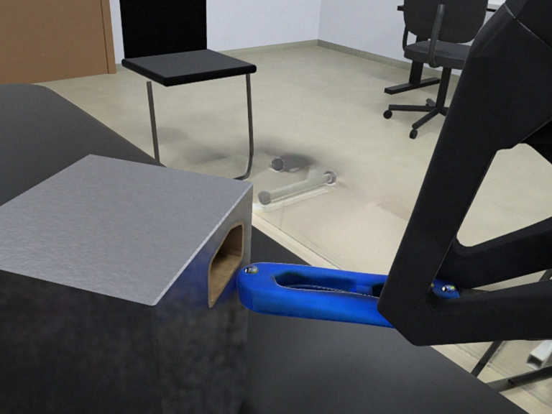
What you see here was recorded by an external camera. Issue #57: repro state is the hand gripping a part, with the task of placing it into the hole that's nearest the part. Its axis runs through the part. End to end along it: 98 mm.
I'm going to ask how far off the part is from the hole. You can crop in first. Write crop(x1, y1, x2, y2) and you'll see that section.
crop(110, 120, 390, 400)
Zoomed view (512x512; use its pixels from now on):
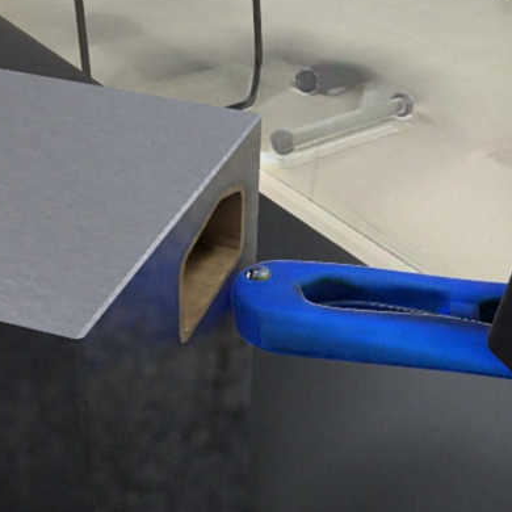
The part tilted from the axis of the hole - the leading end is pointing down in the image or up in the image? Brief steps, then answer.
Leading end at (234, 298)
30 mm back along its center line: (416, 316)
If it were straight, that would be at (414, 337)
The difference has a component of 21.4 px up in the image
At about 6.46 px/mm, that's 21.4 / 6.46 = 3.3 mm
Its back end leans asin(3.3 / 30) = 6° that way, so its leading end points down in the image
Final answer: Down
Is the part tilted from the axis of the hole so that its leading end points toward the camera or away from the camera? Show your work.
If it were straight, the part would be seen about 75° from end-on
It's seen about 71° from end-on
Its back end leans 75 - 71 = 4° toward the camera, so its leading end points away from the camera
Final answer: Away
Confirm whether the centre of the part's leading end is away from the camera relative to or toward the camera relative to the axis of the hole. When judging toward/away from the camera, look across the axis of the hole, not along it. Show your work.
Leading end at (234, 298), hole at (214, 250)
Gap along the axis ≈ 0.9 mm
Pushed straight in, it lands at (229, 296)
Its miss has a component of 24.5 px away from the camera
Scale that way ≈ 1.77 px/mm
Offset = 24.5 / 1.77 = 13.8 mm
Final answer: Away
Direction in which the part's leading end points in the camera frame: [-0.96, -0.06, 0.27]
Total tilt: 7 degrees
